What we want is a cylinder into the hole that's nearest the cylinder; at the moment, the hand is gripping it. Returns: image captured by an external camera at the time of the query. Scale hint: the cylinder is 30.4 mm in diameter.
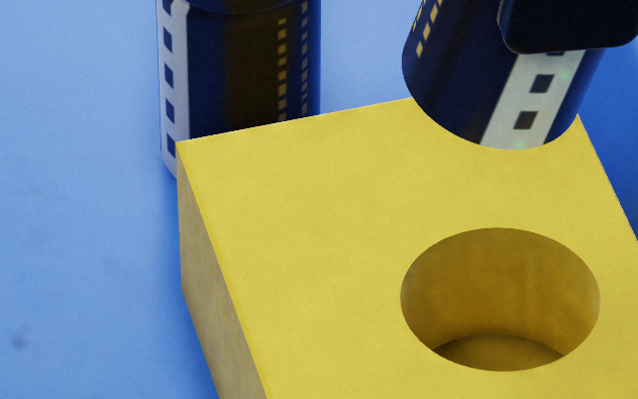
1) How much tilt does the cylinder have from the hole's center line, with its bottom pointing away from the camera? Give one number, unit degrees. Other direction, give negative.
4.0
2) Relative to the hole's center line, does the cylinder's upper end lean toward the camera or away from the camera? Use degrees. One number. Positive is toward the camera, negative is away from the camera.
4.0
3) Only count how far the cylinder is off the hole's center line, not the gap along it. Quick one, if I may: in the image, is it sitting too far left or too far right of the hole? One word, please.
left
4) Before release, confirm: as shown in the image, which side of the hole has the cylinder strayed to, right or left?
Left
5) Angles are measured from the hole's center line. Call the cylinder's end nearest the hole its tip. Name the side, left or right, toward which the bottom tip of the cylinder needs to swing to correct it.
right
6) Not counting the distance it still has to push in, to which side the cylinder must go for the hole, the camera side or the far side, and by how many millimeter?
To the camera side, 9.9 mm.
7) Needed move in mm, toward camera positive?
9.9 mm
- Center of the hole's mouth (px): (500, 298)
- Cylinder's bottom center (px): (489, 82)
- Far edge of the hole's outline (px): (502, 227)
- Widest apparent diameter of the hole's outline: 201 px
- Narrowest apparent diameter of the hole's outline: 143 px
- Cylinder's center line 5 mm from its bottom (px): (498, 62)
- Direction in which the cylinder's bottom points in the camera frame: [-0.24, 0.61, 0.76]
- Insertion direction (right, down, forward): [0.02, 0.69, 0.72]
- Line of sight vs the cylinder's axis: 45.3°
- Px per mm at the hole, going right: 5.9
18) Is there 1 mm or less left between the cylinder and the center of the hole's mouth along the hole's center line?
No
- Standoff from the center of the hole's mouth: 40.4 mm
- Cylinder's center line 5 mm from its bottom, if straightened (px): (490, 59)
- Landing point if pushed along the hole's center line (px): (482, 256)
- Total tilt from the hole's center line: 15.4°
